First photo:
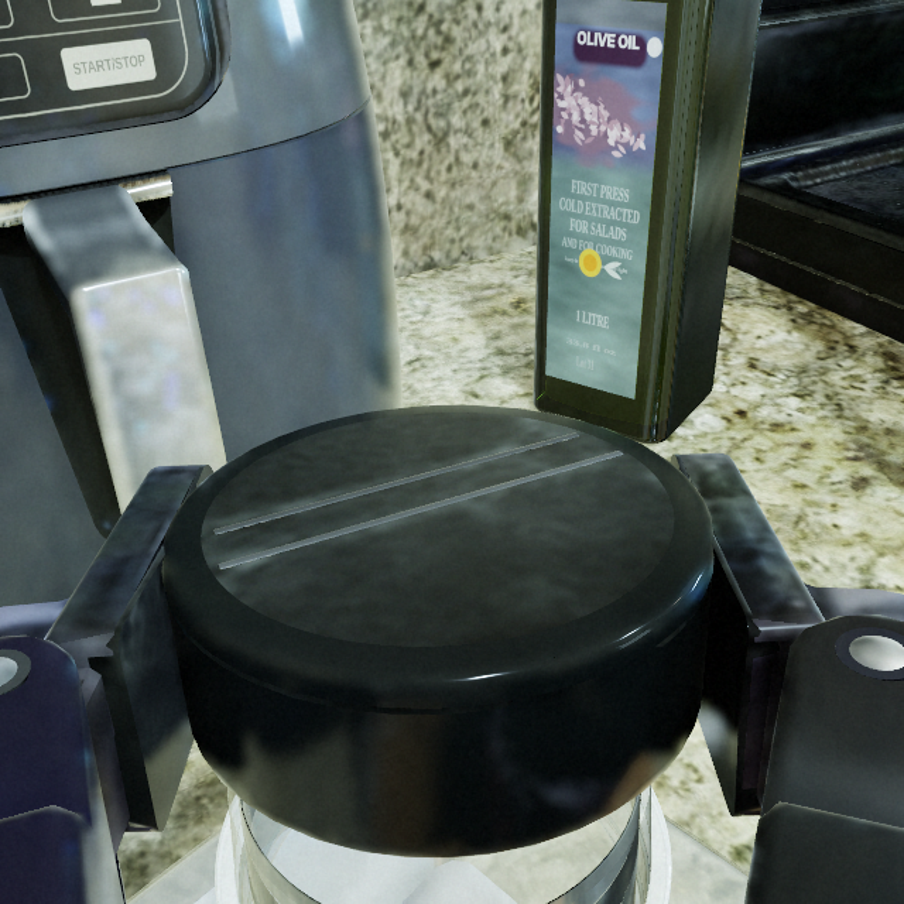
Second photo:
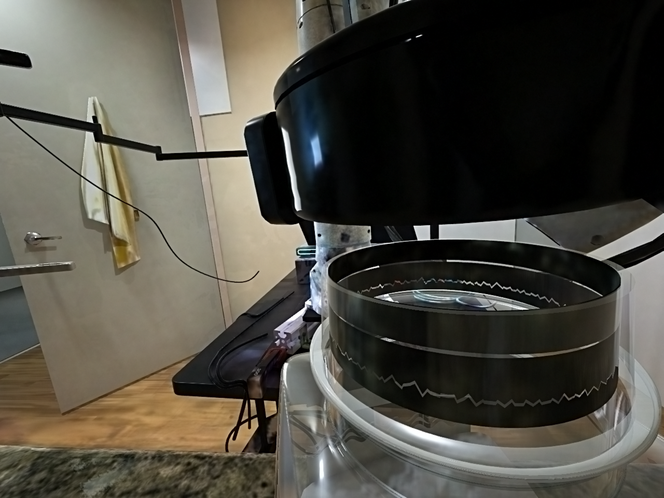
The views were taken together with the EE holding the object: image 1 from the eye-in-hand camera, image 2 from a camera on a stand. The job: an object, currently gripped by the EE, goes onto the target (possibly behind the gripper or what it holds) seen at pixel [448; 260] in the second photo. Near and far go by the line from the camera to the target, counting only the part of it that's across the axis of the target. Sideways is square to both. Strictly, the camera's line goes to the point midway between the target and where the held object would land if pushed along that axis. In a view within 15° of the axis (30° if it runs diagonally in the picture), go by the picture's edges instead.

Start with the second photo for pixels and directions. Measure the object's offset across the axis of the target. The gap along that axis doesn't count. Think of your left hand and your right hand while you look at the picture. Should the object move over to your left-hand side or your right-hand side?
It should move over to the right-hand side.
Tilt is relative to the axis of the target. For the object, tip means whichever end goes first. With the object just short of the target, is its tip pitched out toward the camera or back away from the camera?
Back away from the camera
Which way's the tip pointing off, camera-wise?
Away from the camera.
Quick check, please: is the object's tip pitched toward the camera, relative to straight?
No
